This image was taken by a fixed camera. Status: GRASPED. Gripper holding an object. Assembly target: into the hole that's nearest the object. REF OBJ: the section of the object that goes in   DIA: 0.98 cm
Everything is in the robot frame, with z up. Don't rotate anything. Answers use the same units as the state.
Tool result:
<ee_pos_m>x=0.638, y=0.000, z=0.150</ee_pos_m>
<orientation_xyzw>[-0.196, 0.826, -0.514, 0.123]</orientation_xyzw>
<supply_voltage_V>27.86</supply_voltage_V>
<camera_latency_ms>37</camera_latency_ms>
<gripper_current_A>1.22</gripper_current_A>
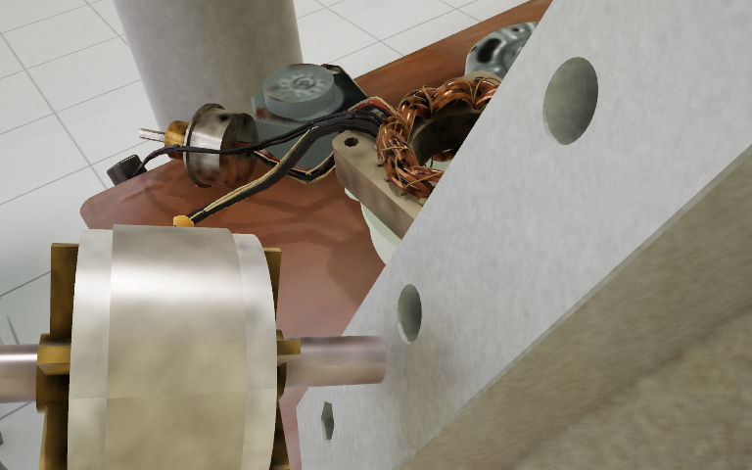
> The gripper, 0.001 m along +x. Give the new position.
x=0.639, y=0.000, z=0.150
